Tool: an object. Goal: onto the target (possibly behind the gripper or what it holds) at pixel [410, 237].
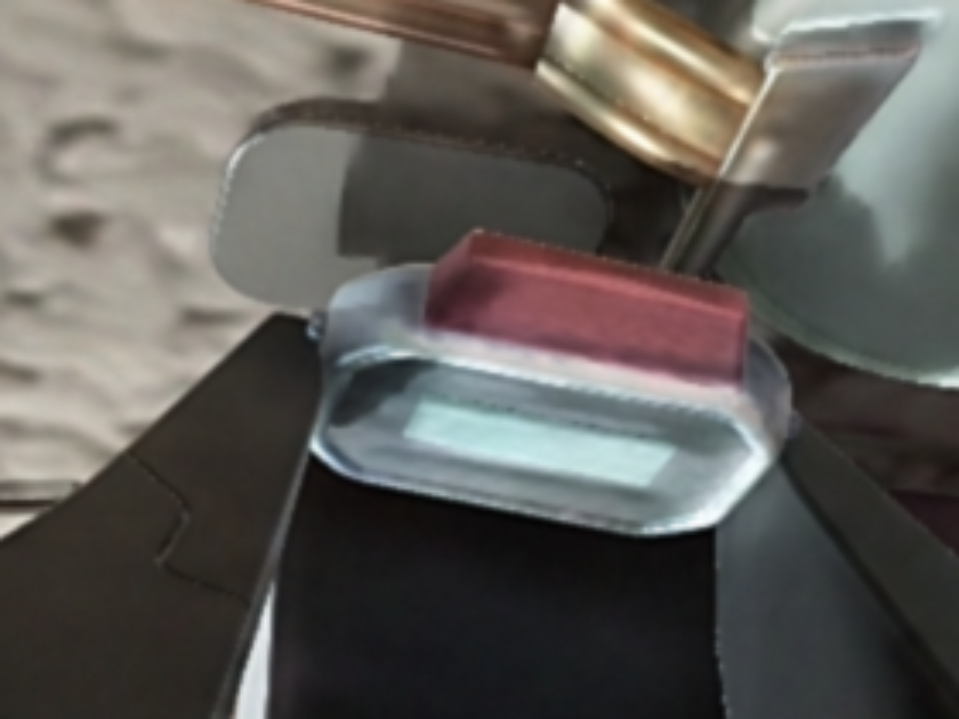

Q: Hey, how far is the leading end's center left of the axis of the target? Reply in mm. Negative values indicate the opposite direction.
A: -10.6
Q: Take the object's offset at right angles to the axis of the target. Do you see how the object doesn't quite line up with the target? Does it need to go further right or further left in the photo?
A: It needs to go further left.
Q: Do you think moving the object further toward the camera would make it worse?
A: No
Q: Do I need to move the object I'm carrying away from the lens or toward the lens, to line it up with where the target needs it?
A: I need to move it toward the lens.
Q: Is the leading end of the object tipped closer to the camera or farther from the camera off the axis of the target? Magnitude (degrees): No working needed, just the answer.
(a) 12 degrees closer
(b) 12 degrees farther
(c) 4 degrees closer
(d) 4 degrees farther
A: a
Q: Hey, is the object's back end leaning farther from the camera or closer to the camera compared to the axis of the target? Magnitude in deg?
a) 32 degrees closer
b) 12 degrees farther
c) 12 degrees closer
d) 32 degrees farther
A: b
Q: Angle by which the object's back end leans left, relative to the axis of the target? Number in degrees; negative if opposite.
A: 7
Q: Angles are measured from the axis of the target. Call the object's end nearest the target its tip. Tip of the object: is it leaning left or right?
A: Right.
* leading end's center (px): [547, 361]
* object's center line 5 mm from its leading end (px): [540, 420]
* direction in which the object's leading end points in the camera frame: [0.09, -0.89, 0.44]
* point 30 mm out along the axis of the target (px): [401, 563]
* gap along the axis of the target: 10.2 mm
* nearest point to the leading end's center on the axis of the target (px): [407, 341]
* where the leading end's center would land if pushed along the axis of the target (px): [546, 257]
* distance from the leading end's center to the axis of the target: 10.9 mm
